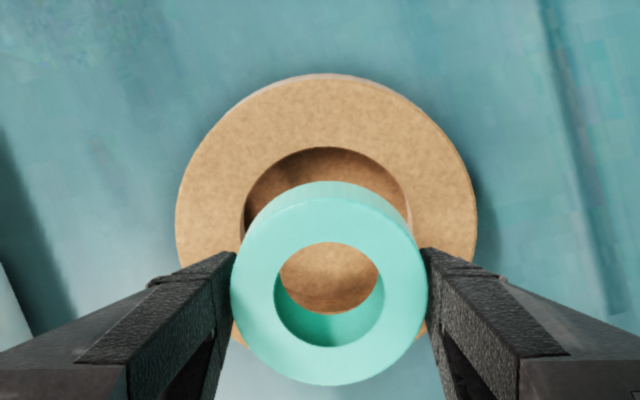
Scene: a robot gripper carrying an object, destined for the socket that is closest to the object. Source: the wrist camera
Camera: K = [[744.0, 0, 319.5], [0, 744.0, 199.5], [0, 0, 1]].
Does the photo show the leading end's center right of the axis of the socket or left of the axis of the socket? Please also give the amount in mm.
Right, 0.3 mm
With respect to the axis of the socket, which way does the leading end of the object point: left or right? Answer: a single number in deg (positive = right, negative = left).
1
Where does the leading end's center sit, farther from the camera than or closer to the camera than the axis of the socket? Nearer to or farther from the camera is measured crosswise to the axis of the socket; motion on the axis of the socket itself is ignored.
Farther
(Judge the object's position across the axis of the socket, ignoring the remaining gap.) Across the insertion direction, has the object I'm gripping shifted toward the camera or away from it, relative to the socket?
It has shifted away from the camera.
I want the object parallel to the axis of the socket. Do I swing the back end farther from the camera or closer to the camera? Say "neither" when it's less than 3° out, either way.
neither
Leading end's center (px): [329, 267]
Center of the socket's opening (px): [326, 231]
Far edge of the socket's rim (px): [329, 312]
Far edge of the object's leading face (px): [332, 351]
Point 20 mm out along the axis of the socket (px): [327, 255]
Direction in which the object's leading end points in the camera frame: [0.01, -0.22, 0.97]
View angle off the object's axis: 18°
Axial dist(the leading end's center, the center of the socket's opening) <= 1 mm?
No
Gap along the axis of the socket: 22.5 mm
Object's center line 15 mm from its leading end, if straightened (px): [330, 290]
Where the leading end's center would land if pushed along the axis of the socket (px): [327, 239]
